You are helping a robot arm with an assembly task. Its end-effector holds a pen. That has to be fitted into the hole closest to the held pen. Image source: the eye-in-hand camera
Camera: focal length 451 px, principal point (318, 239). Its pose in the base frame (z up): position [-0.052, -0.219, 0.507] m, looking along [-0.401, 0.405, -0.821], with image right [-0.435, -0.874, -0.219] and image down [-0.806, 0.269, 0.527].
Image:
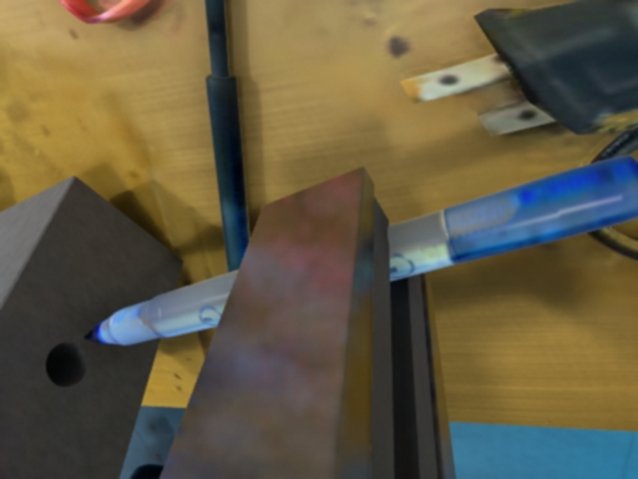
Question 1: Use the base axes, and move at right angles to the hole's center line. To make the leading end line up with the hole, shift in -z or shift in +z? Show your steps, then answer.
Move down in the image ≈ 5.3 mm, along [-0.84, 0.00, 0.54]
Move away from the camera ≈ -3.1 mm, along [-0.54, 0.00, -0.84]
z: 5.3 × 0.54 + -3.1 × -0.84 = 5.5 mm
Answer: +z

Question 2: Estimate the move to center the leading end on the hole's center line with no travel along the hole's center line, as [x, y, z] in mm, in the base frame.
[-2.8, 0.0, 5.5]

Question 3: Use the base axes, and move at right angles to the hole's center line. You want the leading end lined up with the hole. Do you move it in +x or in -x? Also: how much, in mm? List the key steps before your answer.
Move down in the image ≈ 5.3 mm, along [-0.84, 0.00, 0.54]
Move away from the camera ≈ -3.1 mm, along [-0.54, 0.00, -0.84]
x: 5.3 × -0.84 + -3.1 × -0.54 = -2.8 mm
Answer: -x, 2.8 mm

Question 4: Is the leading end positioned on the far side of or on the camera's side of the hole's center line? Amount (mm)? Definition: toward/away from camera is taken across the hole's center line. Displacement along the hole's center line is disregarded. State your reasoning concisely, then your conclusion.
Leading end at (84, 338), hole at (67, 364)
Gap along the axis ≈ 3.9 mm
Pushed straight in, it lands at (74, 341)
Its miss has a component of 11.4 px away from the camera
Scale that way ≈ 3.67 px/mm
Offset = 11.4 / 3.67 = 3.1 mm
Answer: far side, 3.1 mm

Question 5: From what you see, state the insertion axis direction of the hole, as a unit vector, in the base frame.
[0.00, 1.00, 0.00]

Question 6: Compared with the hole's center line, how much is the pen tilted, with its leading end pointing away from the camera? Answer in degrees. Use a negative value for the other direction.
+1
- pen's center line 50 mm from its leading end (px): (237, 295)
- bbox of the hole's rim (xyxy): [45, 342, 87, 386]
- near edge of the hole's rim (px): (46, 370)
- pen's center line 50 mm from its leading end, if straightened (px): (239, 296)
